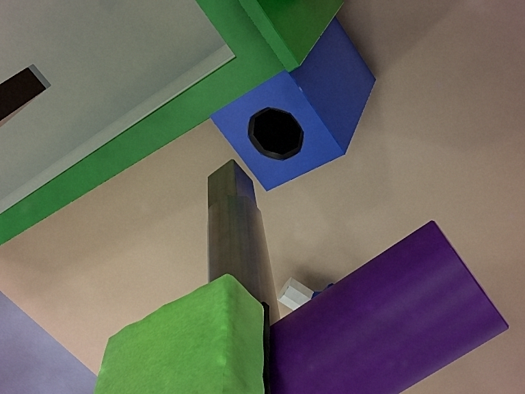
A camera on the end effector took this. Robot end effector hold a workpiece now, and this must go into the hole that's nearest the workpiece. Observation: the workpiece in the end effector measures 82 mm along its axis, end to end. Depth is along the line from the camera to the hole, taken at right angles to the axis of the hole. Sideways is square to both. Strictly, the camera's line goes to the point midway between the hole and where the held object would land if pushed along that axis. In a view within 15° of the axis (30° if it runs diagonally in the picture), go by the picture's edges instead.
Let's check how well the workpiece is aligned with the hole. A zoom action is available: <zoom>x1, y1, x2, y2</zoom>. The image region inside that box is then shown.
<zoom>90, 40, 320, 270</zoom>
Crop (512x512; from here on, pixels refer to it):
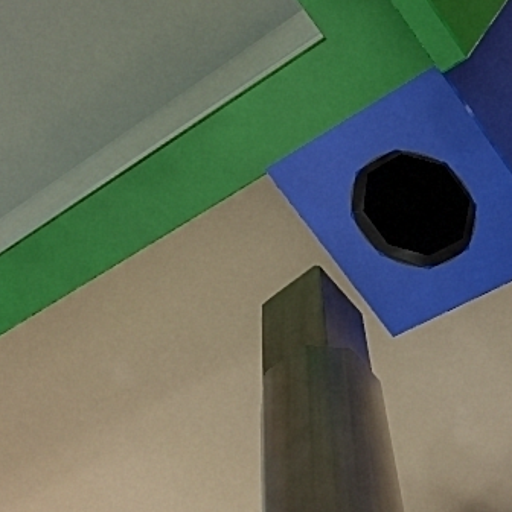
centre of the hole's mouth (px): (412, 210)
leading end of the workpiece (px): (310, 299)
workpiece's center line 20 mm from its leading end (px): (319, 387)
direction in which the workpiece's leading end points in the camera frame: [-0.09, -0.46, 0.88]
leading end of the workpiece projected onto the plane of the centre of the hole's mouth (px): (373, 206)
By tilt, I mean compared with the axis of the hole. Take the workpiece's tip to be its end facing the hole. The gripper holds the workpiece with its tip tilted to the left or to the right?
The tip is tilted to the left.
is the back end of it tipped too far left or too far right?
right
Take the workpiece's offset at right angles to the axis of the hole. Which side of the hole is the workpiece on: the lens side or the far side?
the far side
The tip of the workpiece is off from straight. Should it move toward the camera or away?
toward
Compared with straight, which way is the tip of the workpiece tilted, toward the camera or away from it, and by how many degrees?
Away from the camera, 19°
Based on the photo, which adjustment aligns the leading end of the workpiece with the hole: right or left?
right
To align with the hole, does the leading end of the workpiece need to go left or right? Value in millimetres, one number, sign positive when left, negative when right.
-4
